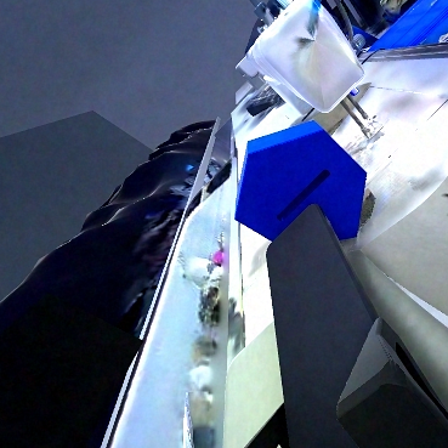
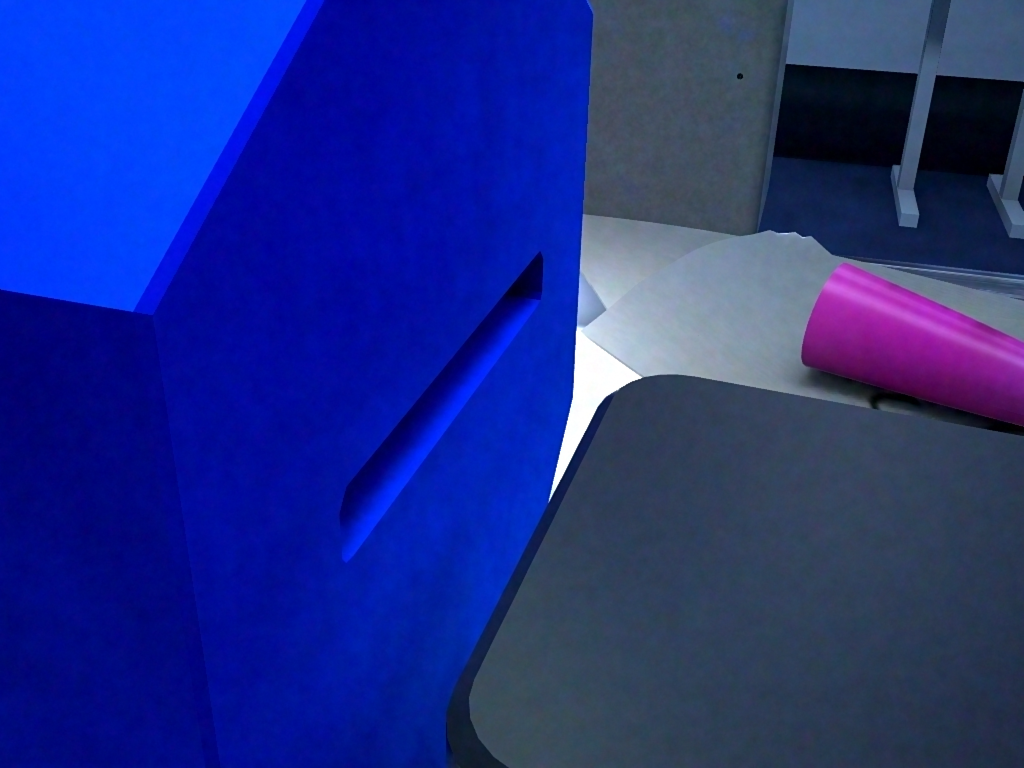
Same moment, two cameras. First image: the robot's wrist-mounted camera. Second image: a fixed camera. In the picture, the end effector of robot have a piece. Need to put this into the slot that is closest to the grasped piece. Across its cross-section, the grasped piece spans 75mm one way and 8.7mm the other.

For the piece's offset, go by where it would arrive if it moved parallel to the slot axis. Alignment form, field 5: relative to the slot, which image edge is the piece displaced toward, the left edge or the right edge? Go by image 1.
Left edge
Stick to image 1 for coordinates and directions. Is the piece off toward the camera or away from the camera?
away from the camera
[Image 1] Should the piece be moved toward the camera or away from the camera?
toward the camera
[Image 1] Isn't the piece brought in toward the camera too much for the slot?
No
